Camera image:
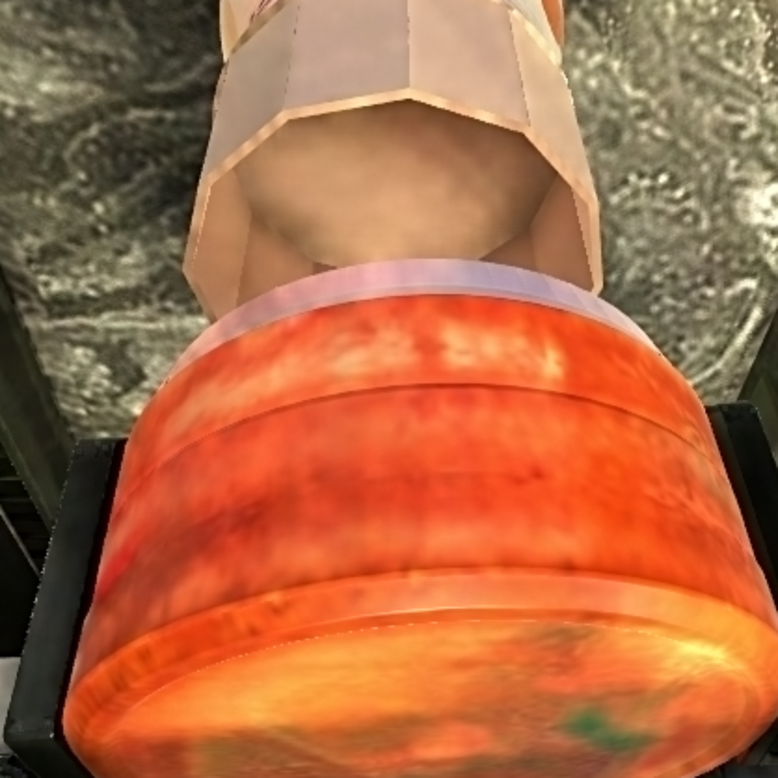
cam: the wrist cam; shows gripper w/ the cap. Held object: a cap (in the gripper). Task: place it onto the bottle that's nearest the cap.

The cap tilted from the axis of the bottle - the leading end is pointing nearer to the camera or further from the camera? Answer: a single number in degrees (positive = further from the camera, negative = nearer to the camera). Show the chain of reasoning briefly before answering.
Leading end at [420, 445]
30 mm back along its center line: [433, 674]
If it were straight, that would be at [426, 669]
The difference has a component of 6.0 px further from the camera
At about 3.94 px/mm, that's 6.0 / 3.94 = 1.5 mm
Its tail end leans asin(1.5 / 30) = 3° that way, so its leading end points nearer to the camera
Answer: -3

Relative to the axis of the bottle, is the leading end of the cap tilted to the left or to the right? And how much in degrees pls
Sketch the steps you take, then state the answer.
Leading end at [420, 445]
30 mm back along its center line: [433, 674]
If it were straight, that would be at [426, 669]
The difference has a component of 6.9 px to the right
At about 9.34 px/mm, that's 6.9 / 9.34 = 0.7 mm
Its tail end leans asin(0.7 / 30) = 1° that way, so its leading end points to the left
Answer: left, 1 degree

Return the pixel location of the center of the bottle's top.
[397, 277]

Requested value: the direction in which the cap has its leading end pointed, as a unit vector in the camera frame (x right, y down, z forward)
[-0.07, -0.77, 0.64]

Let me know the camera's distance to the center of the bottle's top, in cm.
13.8 cm

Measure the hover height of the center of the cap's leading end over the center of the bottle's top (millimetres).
33.2 mm

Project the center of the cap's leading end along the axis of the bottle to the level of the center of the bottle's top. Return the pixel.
[415, 274]
